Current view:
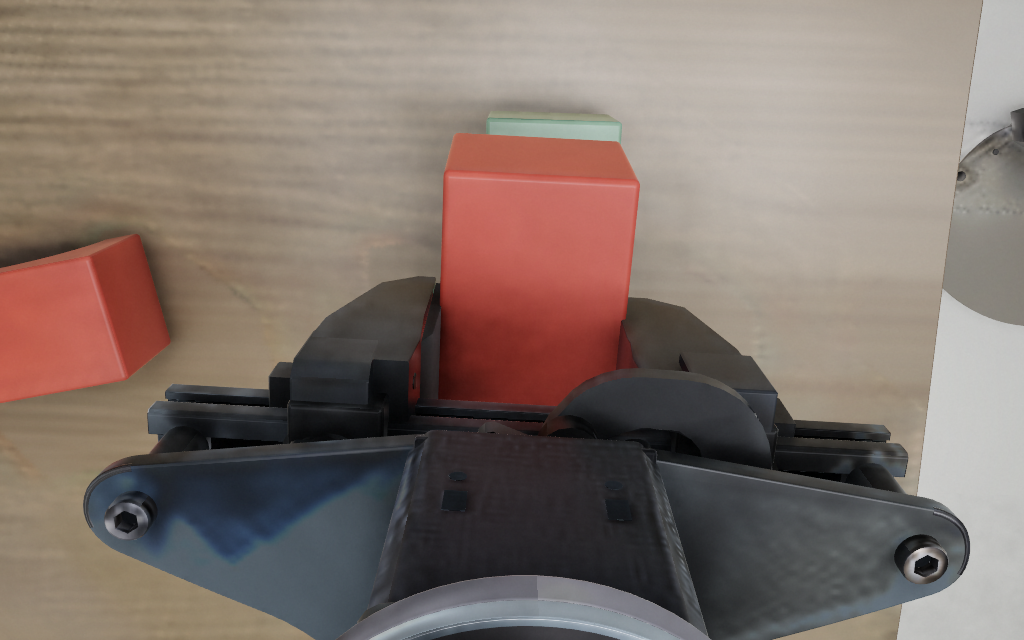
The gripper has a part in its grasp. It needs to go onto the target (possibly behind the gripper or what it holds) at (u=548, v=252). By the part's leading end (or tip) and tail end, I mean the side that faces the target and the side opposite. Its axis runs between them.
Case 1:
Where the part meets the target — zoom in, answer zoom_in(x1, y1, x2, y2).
zoom_in(330, 0, 860, 530)
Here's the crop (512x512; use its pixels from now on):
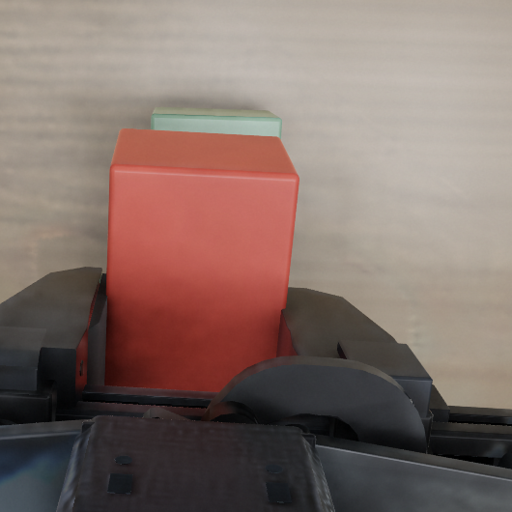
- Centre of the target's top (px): (211, 243)
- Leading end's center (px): (190, 283)
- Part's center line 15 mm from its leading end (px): (191, 312)
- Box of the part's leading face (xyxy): [110, 126, 281, 420]
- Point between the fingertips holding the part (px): (191, 332)
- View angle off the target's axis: 11 deg
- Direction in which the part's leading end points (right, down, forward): [0.00, -0.38, 0.93]

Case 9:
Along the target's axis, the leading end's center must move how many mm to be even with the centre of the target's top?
Unclear when looking along the axis: roughly 32 to 56 mm. A look from the side would settle it.
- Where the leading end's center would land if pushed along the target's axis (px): (188, 245)

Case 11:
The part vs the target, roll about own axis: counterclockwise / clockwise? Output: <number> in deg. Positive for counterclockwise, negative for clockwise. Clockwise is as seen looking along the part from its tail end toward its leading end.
-1

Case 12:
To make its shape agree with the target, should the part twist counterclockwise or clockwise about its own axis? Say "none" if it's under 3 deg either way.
none

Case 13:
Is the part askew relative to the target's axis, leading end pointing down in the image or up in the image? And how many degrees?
7 deg up

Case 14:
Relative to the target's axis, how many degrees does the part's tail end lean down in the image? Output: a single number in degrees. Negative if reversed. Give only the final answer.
7

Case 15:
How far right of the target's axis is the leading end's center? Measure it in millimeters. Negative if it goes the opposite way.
-5

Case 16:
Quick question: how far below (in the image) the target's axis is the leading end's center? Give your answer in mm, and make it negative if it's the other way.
0

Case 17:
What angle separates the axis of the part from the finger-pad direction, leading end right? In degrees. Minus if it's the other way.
-1
